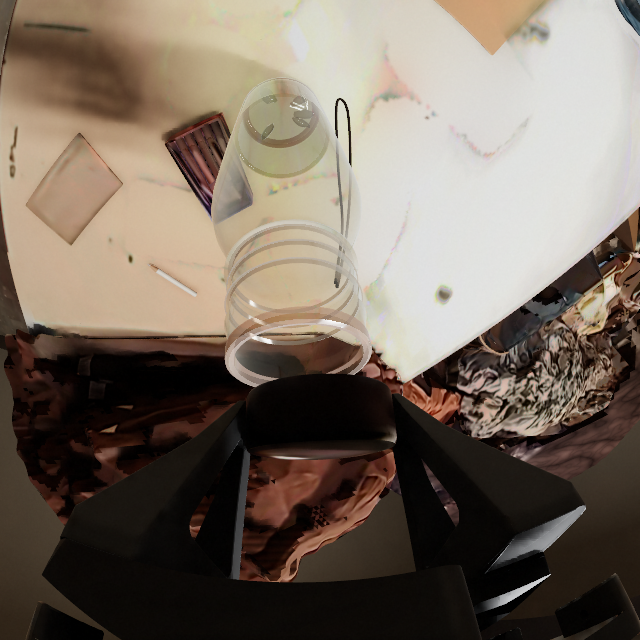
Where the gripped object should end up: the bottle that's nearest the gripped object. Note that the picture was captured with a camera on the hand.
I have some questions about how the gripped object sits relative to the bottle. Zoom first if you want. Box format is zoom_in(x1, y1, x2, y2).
zoom_in(150, 250, 400, 500)
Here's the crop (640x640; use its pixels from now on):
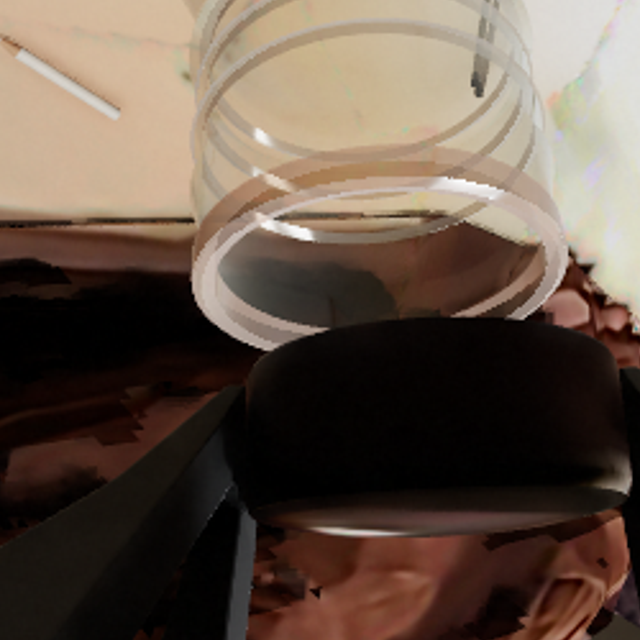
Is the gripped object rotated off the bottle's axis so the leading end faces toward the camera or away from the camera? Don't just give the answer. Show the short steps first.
If it were straight, the gripped object would be seen about 69° from end-on
It's seen about 73° from end-on
Its back end leans 73 - 69 = 4° away from the camera, so its leading end points toward the camera
So: toward
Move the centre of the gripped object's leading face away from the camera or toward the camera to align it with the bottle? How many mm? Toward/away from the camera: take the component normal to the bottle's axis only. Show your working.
Leading end at x=432, y=382, bottle at x=382, y=292
Gap along the axis ≈ 3.6 mm
Pushed straight on, it lands at x=429, y=360
Its miss has a component of 72.4 px away from the camera
Scale that way ≈ 3.1 px/mm
Offset = 72.4 / 3.1 = 23.4 mm
So: 23.4 mm toward
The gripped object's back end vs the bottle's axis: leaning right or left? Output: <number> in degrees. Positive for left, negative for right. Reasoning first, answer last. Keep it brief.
Leading end at x=432, y=382
20 mm back along its center line: x=439, y=517
If it were straight, that would be at x=449, y=514
The difference has a component of 10.6 px left
At about 7.28 px/mm, that's 10.6 / 7.28 = 1.5 mm
Its back end leans asin(1.5 / 20) = 4° that way, so its leading end points right
So: 4
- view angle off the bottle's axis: 62°
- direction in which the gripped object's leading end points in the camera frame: [-0.05, -0.85, 0.52]
